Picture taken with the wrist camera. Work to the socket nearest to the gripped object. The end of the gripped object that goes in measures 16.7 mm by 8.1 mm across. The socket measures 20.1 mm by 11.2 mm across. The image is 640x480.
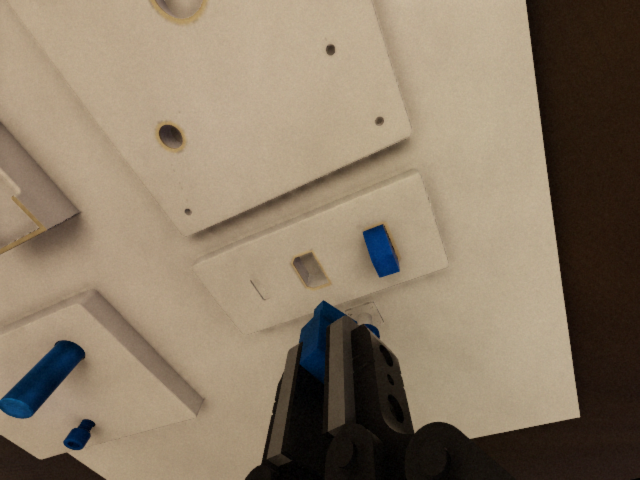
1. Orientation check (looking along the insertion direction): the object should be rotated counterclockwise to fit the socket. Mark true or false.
False

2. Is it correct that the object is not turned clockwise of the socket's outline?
Yes

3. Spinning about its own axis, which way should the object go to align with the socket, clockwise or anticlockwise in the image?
It should go clockwise.

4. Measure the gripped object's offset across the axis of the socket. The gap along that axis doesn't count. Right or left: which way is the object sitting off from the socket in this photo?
right

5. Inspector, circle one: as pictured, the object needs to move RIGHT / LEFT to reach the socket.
Left

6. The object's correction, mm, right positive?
-12 mm

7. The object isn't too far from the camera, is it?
No, it isn't.
